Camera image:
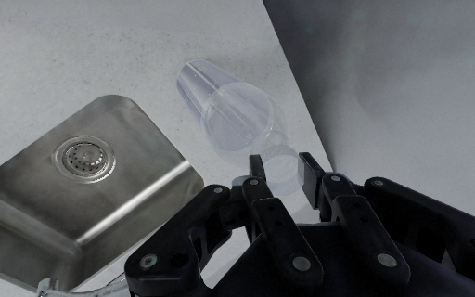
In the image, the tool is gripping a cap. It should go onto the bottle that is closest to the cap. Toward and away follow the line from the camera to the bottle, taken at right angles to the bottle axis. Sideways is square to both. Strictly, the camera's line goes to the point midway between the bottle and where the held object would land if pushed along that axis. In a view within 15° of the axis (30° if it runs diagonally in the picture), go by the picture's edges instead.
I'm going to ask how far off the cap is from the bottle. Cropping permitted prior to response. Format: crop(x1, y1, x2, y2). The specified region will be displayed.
crop(210, 110, 310, 210)
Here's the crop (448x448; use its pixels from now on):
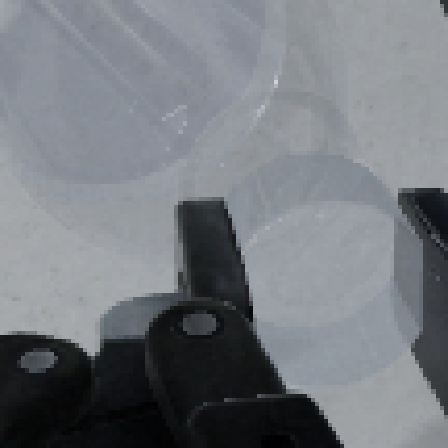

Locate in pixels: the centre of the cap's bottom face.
(306, 243)

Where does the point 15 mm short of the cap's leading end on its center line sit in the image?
(324, 289)

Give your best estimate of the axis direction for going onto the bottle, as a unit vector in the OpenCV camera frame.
[-0.34, -0.42, 0.84]

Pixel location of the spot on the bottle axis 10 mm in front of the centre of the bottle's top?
(302, 212)

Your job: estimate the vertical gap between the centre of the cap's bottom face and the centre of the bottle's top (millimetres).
17.0 mm

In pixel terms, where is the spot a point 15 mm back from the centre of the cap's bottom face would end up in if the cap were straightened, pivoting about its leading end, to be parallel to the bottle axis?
(356, 293)

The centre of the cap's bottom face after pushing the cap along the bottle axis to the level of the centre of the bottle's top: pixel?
(257, 194)

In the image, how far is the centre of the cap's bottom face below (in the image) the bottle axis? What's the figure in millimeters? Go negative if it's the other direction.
2.9

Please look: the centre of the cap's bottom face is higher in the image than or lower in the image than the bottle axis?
lower

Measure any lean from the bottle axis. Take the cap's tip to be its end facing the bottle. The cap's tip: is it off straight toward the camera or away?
Away, by 16°.

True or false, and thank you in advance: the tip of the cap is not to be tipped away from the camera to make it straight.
True

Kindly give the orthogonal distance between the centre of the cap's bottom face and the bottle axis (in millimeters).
3.1 mm
